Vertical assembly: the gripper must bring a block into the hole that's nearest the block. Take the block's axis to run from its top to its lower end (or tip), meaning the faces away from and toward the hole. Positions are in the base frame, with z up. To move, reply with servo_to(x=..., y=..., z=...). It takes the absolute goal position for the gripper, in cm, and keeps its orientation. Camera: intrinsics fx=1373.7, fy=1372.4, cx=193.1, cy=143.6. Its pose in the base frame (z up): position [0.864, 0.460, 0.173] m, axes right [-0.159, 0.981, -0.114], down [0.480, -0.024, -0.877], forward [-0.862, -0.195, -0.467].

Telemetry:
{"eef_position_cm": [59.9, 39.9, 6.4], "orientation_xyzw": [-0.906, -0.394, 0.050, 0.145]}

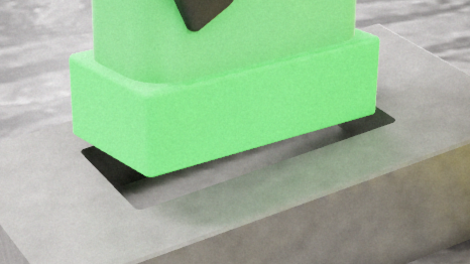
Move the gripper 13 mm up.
servo_to(x=59.9, y=39.9, z=7.7)
